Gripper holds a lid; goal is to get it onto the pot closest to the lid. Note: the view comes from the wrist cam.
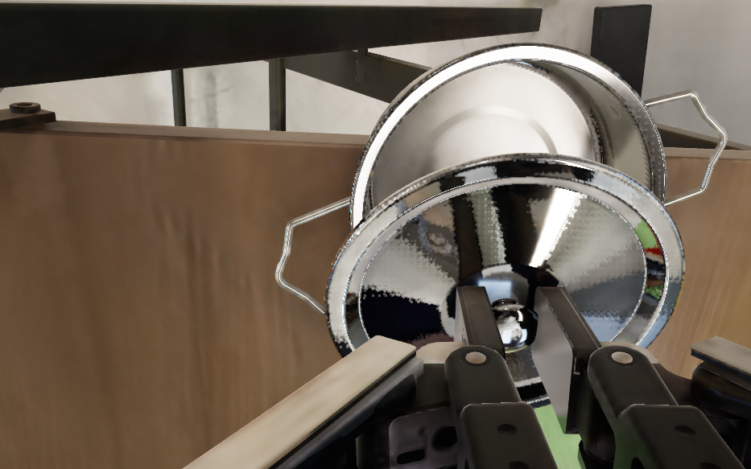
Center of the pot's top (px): (512, 214)
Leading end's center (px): (501, 300)
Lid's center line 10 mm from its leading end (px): (507, 327)
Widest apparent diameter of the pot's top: 336 px
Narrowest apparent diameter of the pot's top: 292 px
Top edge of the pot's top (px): (526, 41)
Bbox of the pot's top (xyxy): [350, 43, 668, 353]
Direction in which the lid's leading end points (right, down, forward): [-0.05, -0.65, 0.76]
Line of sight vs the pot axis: 27.4 degrees
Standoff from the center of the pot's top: 22.8 mm
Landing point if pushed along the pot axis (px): (480, 266)
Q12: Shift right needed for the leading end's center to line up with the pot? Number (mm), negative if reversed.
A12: 9.2
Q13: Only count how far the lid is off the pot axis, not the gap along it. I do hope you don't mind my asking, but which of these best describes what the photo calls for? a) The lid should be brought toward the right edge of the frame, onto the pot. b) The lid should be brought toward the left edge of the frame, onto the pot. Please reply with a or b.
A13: a
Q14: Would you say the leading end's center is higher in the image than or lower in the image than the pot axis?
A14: Lower
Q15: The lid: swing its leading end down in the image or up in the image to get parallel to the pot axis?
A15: Down
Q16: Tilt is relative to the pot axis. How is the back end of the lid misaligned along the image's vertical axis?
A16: Tilted down
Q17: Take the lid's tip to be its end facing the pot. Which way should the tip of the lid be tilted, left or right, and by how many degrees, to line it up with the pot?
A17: Left, 5.1 degrees
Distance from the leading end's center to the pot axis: 19.3 mm
